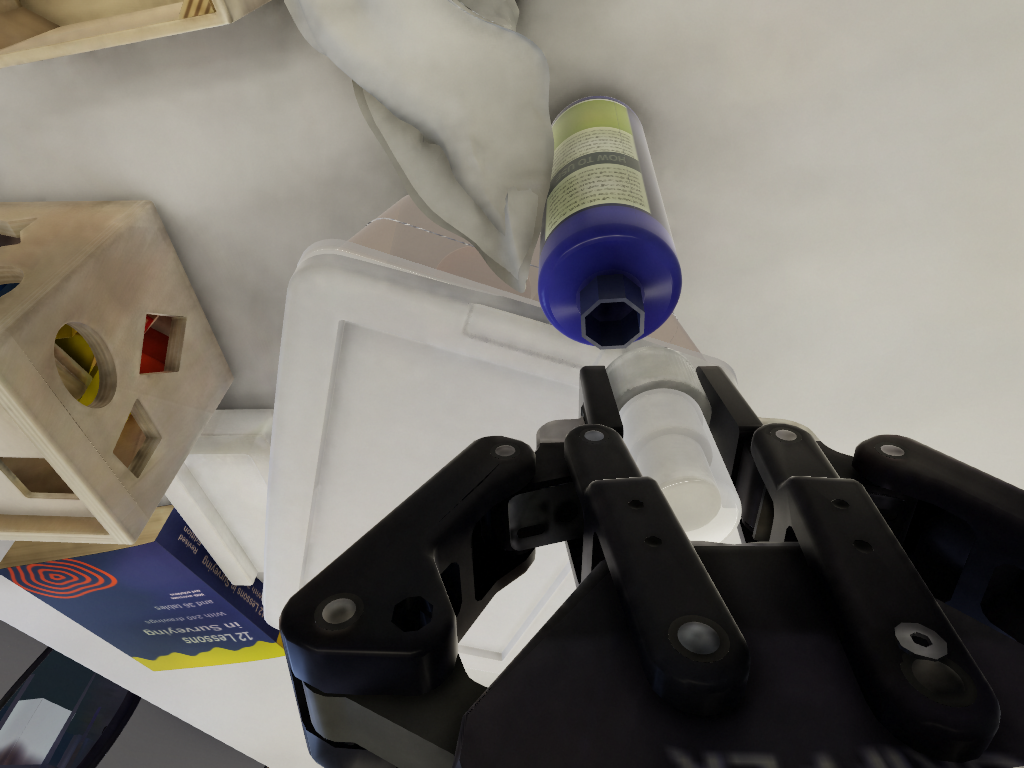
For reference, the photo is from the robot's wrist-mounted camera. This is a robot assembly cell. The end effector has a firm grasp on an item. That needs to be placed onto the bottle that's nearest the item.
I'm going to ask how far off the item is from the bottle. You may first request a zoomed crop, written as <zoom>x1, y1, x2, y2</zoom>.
<zoom>380, 220, 870, 710</zoom>
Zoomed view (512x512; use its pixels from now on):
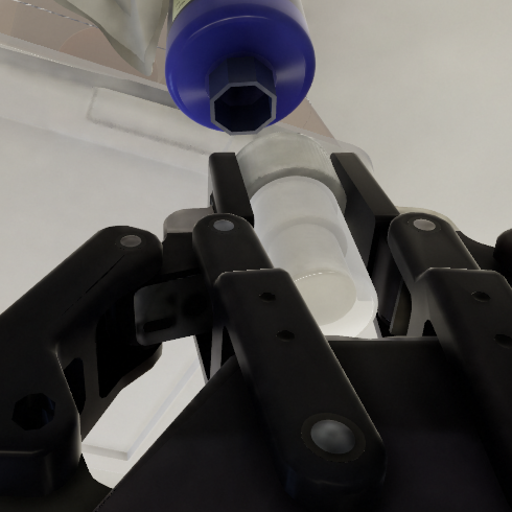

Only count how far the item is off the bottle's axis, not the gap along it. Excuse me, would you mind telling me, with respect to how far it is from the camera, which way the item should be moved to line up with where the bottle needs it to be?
Farther from the camera

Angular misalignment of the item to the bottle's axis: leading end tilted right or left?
Left

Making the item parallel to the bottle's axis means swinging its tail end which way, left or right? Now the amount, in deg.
Left, 4.4°

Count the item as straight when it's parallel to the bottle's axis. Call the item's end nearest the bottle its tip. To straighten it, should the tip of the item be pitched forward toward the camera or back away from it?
The tip should be pitched forward toward the camera.

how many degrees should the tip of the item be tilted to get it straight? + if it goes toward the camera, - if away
+10.7°
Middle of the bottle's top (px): [243, 109]
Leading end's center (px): [279, 178]
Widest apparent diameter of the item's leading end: 106 px
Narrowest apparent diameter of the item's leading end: 87 px
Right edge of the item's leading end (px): [332, 169]
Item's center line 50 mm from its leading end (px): [321, 309]
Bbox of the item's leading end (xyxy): [227, 131, 332, 220]
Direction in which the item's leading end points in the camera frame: [0.02, -0.51, 0.86]
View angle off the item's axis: 33.1°
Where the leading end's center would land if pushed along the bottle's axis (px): [266, 95]
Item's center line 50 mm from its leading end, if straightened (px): [304, 341]
